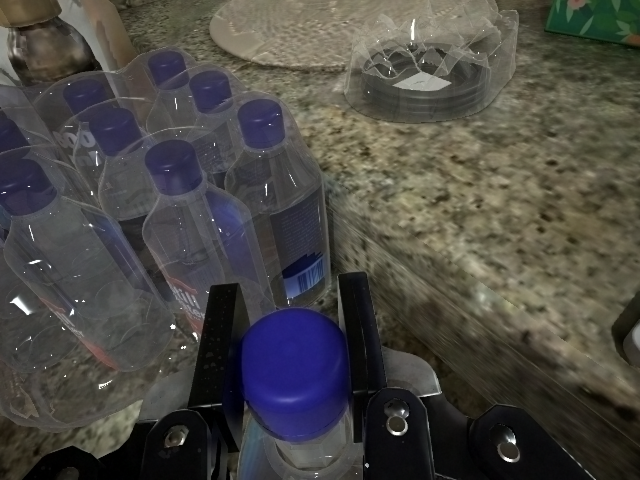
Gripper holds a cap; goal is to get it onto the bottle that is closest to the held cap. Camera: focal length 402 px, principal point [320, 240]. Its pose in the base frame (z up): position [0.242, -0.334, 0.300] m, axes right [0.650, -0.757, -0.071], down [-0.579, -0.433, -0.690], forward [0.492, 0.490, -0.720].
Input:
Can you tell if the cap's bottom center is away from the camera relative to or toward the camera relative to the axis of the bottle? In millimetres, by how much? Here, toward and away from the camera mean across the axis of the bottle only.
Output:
2 mm away
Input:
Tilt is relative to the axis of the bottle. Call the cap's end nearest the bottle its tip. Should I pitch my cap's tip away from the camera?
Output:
Yes.
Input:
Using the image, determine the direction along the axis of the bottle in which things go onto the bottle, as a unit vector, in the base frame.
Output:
[0.00, 0.00, -1.00]
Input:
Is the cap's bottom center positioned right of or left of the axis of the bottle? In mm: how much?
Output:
0 mm
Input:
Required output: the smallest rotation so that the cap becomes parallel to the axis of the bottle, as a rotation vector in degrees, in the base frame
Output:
[2, -2, 0]
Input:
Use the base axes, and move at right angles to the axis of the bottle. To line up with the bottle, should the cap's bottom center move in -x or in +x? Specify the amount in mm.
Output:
0 mm
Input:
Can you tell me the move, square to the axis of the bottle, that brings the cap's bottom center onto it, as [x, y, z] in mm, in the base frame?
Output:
[-0.5, -1.5, 0.0]
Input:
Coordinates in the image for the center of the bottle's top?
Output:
[306, 409]
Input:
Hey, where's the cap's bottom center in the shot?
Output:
[299, 388]
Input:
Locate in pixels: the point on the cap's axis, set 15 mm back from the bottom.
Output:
[292, 360]
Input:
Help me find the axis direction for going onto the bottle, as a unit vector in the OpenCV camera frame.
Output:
[0.07, 0.69, 0.72]
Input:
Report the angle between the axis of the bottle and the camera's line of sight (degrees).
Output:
22
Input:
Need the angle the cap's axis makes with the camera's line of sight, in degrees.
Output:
28
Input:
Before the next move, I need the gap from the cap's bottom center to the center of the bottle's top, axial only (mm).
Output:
12
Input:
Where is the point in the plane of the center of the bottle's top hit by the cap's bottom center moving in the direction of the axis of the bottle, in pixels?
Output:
[303, 405]
